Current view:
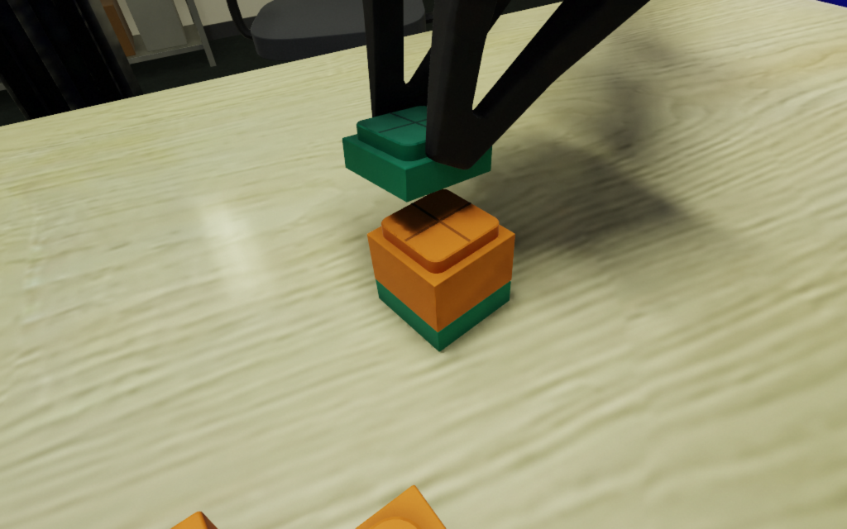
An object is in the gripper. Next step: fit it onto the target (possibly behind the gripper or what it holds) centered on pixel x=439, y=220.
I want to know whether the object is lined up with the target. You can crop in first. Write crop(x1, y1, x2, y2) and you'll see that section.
crop(310, 80, 550, 320)
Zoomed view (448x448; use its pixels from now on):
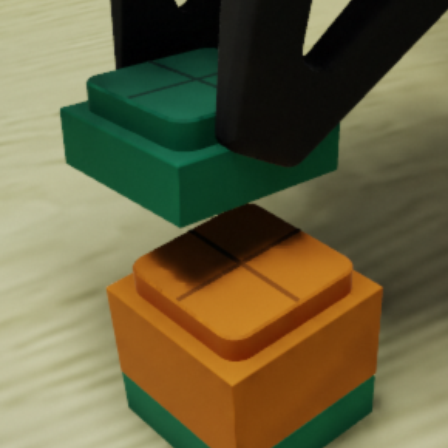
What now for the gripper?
Tilt the object's back end 3 degrees to the left and 8 degrees toward the viewer, pivoting on its bottom. Move the object 6 mm to the right and 15 mm toward the viewer. Then guide it straight on.
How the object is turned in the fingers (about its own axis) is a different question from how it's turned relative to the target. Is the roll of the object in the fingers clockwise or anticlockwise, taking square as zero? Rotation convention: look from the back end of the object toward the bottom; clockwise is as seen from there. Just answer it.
Anticlockwise
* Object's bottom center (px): (199, 166)
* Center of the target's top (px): (241, 263)
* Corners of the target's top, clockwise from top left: (122, 262), (247, 195), (363, 263), (232, 345)
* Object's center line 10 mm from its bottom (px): (197, 106)
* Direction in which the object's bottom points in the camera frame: [0.02, 0.83, 0.56]
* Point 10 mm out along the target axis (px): (238, 210)
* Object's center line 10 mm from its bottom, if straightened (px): (194, 110)
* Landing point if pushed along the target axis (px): (203, 213)
